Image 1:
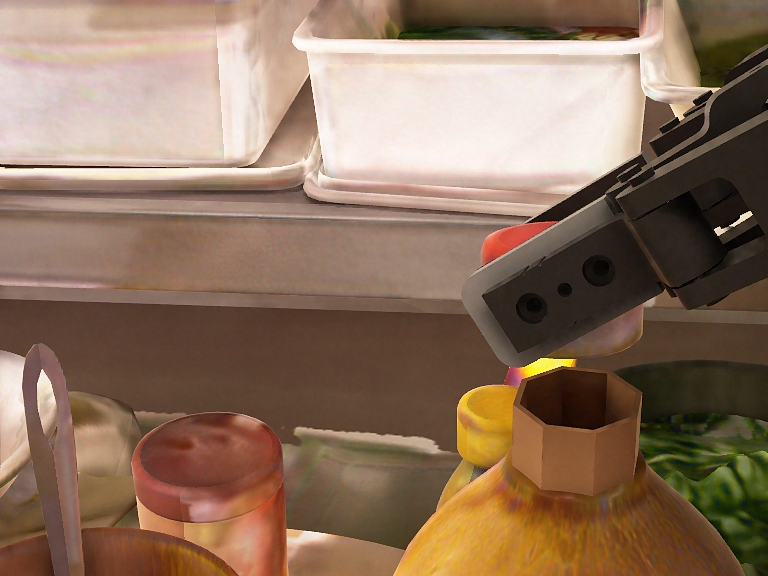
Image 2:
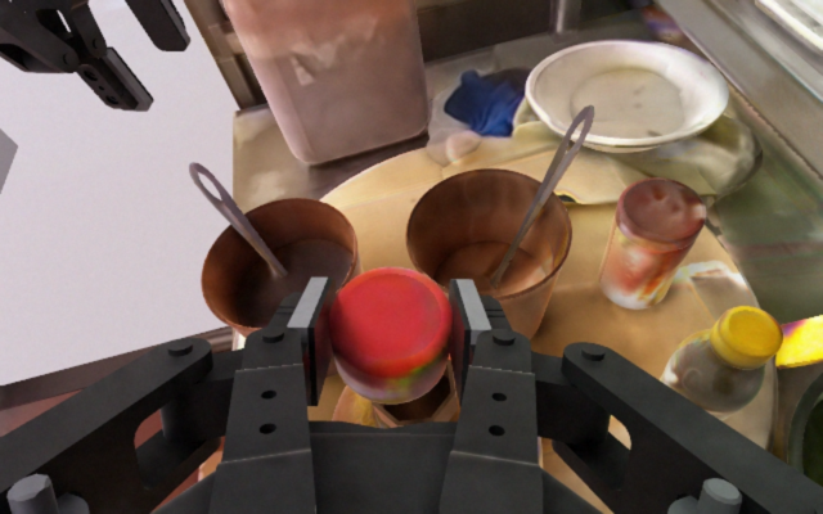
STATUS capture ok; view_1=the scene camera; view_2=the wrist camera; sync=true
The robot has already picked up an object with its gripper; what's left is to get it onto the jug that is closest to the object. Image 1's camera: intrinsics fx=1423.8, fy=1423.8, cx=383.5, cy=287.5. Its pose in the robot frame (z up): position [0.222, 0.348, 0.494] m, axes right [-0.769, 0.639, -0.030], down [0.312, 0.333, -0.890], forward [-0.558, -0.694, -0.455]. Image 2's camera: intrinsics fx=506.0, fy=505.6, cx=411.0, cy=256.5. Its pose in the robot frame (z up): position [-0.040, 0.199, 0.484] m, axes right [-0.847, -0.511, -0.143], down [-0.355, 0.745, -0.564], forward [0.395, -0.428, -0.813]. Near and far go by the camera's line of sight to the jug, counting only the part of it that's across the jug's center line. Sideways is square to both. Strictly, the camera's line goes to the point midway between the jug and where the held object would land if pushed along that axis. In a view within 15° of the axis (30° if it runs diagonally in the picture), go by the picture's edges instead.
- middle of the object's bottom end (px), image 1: [560, 333]
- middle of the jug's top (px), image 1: [578, 397]
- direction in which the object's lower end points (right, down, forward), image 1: [0.02, 0.96, 0.29]
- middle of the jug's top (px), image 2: [411, 382]
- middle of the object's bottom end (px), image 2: [391, 350]
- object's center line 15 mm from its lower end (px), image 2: [391, 326]
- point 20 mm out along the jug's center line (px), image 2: [402, 358]
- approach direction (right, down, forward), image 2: [0.14, 0.56, 0.81]
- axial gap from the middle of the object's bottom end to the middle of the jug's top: 0.018 m
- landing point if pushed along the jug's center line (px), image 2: [401, 372]
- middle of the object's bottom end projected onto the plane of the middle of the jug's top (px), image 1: [558, 403]
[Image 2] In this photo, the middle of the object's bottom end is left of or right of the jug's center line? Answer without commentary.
left
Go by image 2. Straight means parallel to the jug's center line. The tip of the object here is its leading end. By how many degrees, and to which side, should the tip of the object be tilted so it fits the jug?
10° to the right
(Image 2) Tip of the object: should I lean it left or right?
Right.
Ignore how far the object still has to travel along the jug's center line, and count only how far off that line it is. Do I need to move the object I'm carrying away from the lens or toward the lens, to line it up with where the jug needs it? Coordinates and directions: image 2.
I need to move it toward the lens.
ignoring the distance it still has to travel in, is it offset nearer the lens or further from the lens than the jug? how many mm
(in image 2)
further from the lens, 5 mm
